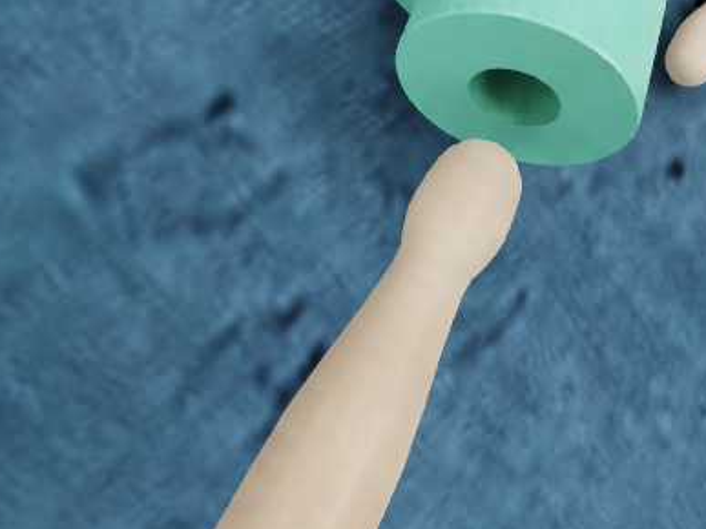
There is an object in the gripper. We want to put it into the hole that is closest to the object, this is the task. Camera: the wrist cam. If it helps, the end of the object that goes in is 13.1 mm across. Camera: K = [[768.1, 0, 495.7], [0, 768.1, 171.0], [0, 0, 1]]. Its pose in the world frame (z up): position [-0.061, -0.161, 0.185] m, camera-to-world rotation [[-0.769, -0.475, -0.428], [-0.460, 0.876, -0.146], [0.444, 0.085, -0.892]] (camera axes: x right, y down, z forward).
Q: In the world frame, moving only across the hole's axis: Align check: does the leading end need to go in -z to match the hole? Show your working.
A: Move right ≈ 0.6 mm, along [-0.88, -0.17, 0.44]
Move away from the camera ≈ 1.6 mm, along [-0.47, 0.32, -0.82]
z: 0.6 × 0.44 + 1.6 × -0.82 = -1.0 mm
Answer: yes
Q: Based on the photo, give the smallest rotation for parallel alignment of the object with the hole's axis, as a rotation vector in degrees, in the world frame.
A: [-3, -4, 10]
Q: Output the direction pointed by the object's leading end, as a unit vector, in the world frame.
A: [-0.18, -0.89, -0.42]
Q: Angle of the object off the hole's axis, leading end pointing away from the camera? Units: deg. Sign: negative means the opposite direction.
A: 8
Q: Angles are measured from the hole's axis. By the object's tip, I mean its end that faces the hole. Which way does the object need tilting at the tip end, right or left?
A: Left
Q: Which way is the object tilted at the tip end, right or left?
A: Right
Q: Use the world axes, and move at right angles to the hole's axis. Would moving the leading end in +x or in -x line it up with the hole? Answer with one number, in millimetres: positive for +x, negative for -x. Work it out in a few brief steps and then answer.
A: Move right ≈ 0.6 mm, along [-0.88, -0.17, 0.44]
Move away from the camera ≈ 1.6 mm, along [-0.47, 0.32, -0.82]
x: 0.6 × -0.88 + 1.6 × -0.47 = -1.3 mm
Answer: -1.3
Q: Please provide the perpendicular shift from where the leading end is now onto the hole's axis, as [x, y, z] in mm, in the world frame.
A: [-1.3, 0.4, -1.1]
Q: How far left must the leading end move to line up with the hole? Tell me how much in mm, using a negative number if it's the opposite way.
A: -0.6
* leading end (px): (493, 152)
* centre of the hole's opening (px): (514, 98)
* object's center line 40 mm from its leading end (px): (357, 413)
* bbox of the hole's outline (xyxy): [468, 68, 561, 126]
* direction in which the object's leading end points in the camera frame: [0.37, -0.73, 0.58]
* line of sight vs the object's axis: 53 deg
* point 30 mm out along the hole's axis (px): (455, 284)
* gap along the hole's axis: 10.6 mm
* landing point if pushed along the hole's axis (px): (512, 91)
